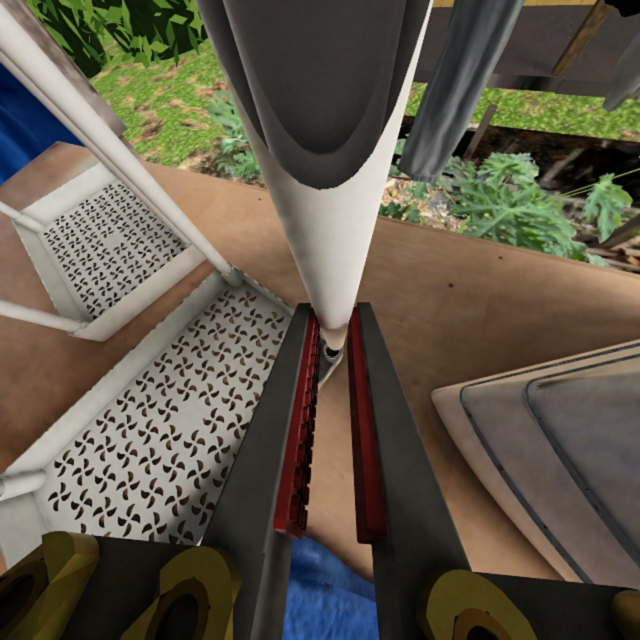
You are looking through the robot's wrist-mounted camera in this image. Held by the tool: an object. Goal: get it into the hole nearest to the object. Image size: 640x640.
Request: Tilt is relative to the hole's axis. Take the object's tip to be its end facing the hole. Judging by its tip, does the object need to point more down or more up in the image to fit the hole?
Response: down

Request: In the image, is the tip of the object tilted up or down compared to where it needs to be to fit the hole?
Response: up

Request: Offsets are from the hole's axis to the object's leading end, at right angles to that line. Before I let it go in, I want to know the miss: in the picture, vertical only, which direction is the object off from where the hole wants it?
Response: Down

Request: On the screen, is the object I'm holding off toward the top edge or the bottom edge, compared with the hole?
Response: bottom

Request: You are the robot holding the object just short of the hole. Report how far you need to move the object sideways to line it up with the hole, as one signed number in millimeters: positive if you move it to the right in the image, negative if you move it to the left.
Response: -4 mm

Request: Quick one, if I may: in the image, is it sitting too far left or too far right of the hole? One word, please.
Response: right

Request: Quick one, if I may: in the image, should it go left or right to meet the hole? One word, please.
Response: left
